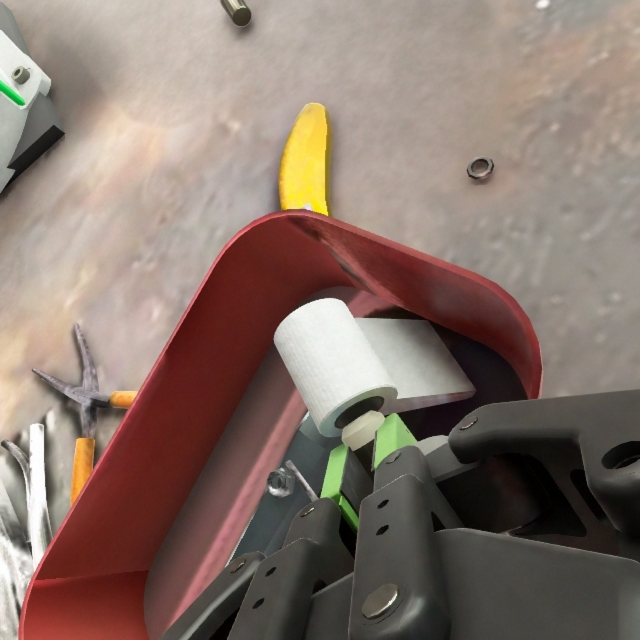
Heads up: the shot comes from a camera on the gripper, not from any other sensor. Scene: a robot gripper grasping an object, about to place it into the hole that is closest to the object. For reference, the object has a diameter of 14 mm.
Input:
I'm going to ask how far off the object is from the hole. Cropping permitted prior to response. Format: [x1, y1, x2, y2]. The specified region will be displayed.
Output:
[300, 380, 400, 480]
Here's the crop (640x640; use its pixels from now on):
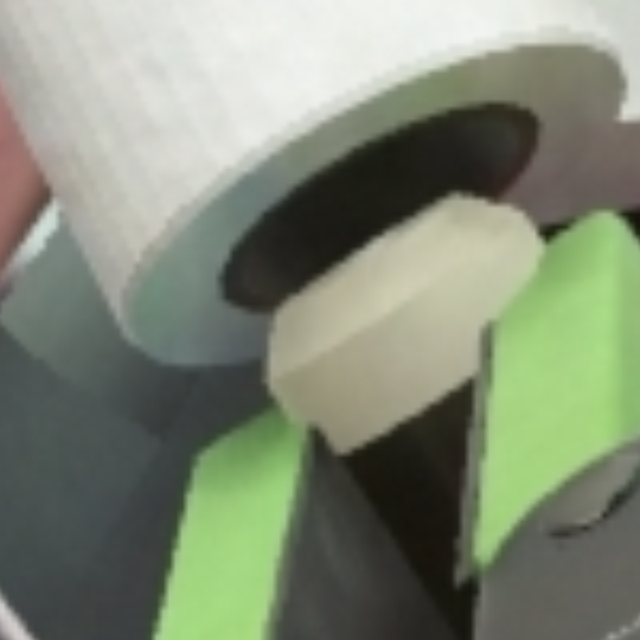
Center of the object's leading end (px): [366, 253]
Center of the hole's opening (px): [381, 209]
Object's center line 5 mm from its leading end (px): [426, 346]
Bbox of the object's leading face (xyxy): [251, 178, 481, 328]
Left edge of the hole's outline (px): [244, 286]
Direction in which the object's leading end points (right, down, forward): [-0.54, -0.83, 0.13]
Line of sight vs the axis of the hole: 70°
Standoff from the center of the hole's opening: 2 mm
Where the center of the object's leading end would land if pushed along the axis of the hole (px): [343, 210]
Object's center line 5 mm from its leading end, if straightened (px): [417, 345]
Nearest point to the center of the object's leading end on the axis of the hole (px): [405, 251]
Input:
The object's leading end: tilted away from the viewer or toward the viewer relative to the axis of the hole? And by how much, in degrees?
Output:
Toward, 23°
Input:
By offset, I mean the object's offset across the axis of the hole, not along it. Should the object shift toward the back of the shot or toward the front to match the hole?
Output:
Toward the back
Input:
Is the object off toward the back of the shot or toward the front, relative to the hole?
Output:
Toward the front
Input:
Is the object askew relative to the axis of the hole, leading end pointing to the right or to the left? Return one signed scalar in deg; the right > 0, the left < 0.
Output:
-4
